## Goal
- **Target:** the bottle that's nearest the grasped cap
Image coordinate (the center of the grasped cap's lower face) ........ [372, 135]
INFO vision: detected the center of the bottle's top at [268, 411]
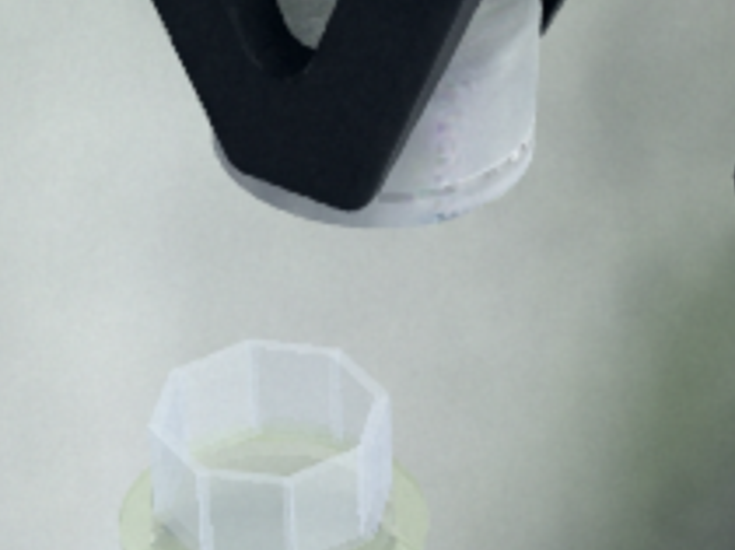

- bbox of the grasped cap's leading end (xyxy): [211, 47, 533, 228]
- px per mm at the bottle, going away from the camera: 6.1
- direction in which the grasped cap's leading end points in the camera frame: [-0.02, 0.77, 0.64]
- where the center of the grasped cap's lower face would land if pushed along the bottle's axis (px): [381, 413]
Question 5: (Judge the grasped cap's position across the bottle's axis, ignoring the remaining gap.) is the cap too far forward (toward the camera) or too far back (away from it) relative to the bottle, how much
too far forward, 1.2 mm
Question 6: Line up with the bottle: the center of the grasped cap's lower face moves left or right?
left
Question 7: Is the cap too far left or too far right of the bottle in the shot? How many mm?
Right, 11.4 mm
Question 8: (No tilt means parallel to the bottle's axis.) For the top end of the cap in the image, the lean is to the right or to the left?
right
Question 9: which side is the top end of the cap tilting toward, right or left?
right
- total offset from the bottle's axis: 0.0115 m
